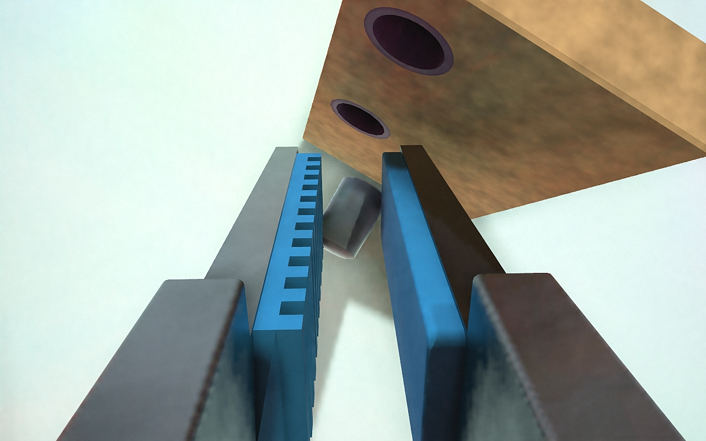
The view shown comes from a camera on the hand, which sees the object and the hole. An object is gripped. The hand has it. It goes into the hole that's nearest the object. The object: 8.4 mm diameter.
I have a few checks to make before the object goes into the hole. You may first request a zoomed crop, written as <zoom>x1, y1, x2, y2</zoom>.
<zoom>300, 20, 540, 260</zoom>
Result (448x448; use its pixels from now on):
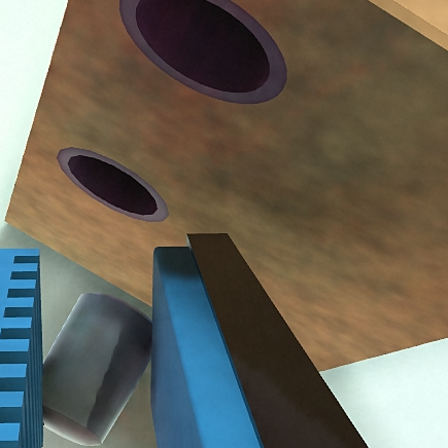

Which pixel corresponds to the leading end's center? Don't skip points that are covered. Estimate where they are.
[122, 313]

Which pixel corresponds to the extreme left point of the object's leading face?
[82, 290]

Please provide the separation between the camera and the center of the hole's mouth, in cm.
9.6 cm

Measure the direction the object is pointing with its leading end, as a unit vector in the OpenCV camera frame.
[0.46, -0.85, 0.24]

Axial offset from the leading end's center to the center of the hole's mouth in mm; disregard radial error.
11.2 mm

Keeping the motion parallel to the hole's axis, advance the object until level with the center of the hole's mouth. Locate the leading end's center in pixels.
[178, 212]

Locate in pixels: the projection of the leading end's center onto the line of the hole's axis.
[56, 283]

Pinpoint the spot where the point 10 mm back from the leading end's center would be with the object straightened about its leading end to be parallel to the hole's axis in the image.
[70, 407]

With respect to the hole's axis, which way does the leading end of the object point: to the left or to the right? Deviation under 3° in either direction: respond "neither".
neither

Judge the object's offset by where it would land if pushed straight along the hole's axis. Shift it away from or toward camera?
Away

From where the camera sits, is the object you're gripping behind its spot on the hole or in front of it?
In front

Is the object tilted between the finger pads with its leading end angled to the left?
no

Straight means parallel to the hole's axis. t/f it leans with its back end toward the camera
true

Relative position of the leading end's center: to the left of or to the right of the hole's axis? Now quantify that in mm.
right, 6.7 mm

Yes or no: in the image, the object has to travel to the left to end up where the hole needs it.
Yes
